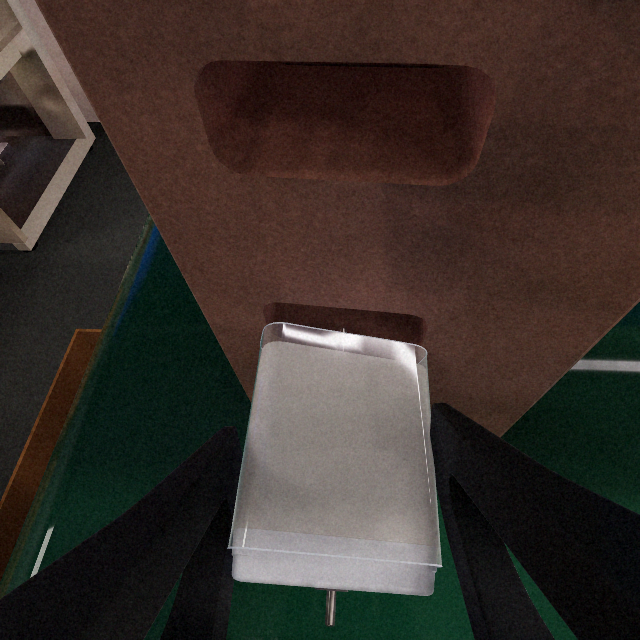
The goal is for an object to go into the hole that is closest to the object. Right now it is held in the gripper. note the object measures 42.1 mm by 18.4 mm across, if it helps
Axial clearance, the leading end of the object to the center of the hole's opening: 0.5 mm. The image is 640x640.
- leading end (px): (343, 329)
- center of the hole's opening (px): (343, 328)
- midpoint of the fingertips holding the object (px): (334, 436)
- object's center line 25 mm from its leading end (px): (339, 421)
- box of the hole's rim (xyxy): [263, 302, 427, 350]
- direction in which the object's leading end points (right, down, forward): [0.07, -0.85, 0.52]
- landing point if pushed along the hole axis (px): (343, 327)
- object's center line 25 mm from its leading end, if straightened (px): (331, 420)

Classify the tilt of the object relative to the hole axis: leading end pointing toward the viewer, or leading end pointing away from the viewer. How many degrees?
0°

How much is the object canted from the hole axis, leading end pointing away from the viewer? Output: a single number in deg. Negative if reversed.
0

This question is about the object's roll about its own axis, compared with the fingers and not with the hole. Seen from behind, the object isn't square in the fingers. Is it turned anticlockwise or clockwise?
clockwise

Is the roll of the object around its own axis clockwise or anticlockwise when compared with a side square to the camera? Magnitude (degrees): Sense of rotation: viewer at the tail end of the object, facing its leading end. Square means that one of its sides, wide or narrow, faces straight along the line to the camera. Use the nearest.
13° clockwise

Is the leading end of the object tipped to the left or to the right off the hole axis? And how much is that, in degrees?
4° left

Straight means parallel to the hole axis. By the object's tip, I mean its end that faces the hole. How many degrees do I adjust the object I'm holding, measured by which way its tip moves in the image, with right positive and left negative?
4°

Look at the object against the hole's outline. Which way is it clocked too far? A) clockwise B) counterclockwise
A
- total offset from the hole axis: 0 mm
